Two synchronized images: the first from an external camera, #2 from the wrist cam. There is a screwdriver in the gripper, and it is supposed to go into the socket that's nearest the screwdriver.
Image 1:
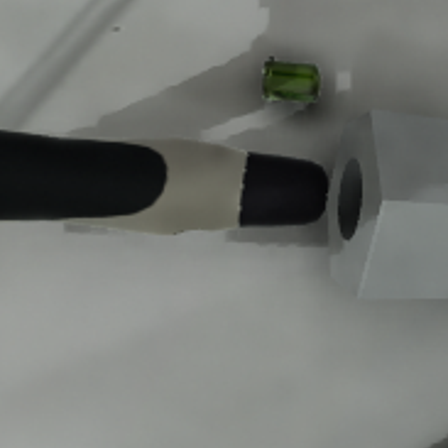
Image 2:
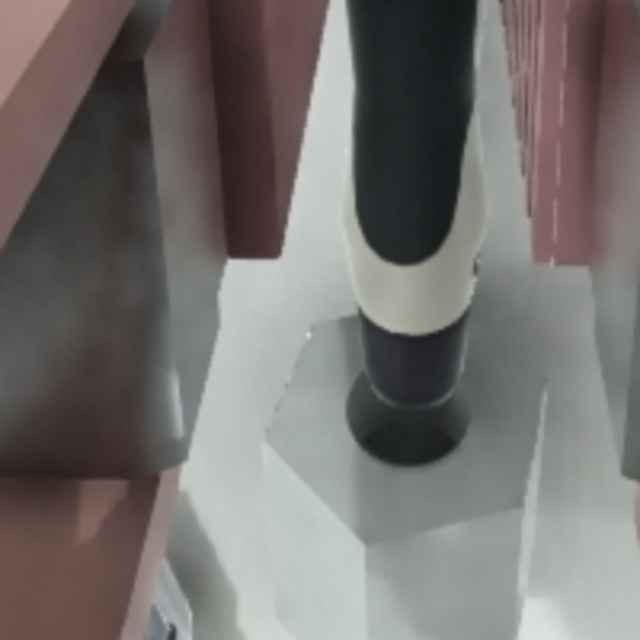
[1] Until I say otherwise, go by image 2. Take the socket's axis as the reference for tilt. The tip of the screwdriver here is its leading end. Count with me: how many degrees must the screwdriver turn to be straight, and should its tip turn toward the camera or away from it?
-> 4 degrees, away from the camera.

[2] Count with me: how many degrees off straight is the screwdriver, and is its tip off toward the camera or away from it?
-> 4 degrees, toward the camera.
